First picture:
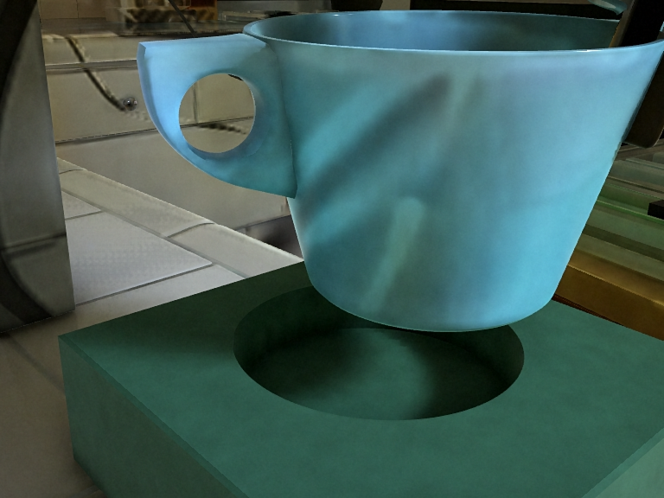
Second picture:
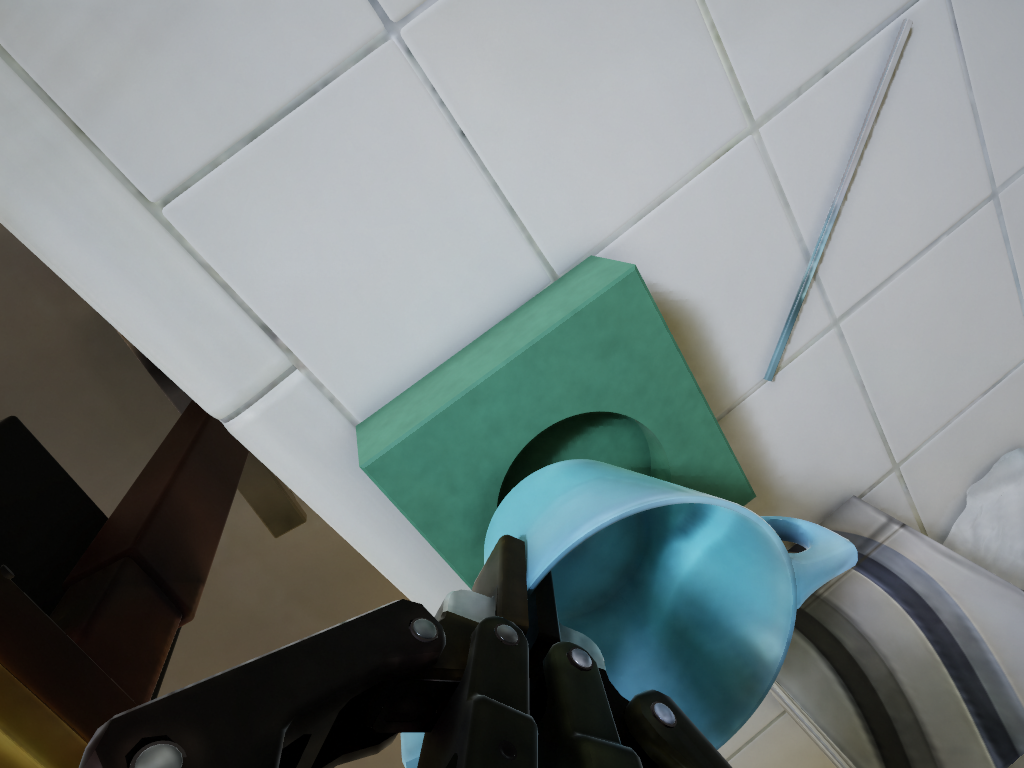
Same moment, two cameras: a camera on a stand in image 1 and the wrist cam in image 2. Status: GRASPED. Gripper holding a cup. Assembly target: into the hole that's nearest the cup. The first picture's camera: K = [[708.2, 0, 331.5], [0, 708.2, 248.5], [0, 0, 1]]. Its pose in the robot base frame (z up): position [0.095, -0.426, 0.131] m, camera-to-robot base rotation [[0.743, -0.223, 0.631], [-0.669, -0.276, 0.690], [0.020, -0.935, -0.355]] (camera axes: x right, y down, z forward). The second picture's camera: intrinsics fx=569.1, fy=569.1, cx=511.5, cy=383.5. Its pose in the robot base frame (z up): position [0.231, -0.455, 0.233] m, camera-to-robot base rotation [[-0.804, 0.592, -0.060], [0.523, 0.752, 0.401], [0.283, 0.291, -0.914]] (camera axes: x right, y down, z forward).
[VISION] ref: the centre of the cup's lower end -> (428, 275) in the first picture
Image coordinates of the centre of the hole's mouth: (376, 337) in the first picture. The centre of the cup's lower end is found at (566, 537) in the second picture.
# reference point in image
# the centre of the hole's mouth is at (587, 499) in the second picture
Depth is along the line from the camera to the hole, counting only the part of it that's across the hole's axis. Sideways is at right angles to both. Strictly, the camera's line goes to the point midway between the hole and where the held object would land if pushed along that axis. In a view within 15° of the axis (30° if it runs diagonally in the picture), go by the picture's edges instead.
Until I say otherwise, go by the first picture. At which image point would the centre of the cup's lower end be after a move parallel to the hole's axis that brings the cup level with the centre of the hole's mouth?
(425, 324)
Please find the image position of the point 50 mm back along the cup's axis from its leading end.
(441, 92)
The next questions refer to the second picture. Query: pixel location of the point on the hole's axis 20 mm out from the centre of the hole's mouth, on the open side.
(608, 524)
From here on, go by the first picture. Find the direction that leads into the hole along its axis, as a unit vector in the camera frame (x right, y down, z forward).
[-0.02, 0.93, 0.35]
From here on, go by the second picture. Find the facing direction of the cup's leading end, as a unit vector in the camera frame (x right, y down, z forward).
[-0.30, -0.25, 0.92]
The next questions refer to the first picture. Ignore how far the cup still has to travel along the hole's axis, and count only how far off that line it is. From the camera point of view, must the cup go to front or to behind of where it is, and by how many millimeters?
To front, 9.8 mm
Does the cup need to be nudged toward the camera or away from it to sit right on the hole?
Toward it
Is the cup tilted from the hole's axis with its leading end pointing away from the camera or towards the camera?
away
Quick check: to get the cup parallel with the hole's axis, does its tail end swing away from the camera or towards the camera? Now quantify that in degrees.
away, 2.3 degrees
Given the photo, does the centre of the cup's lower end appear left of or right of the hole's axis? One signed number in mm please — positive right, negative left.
+13.0
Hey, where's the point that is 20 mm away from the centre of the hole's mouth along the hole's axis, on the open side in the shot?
(380, 269)
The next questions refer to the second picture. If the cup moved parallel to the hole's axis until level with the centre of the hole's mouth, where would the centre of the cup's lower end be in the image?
(552, 517)
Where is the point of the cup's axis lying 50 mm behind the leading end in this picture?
(630, 620)
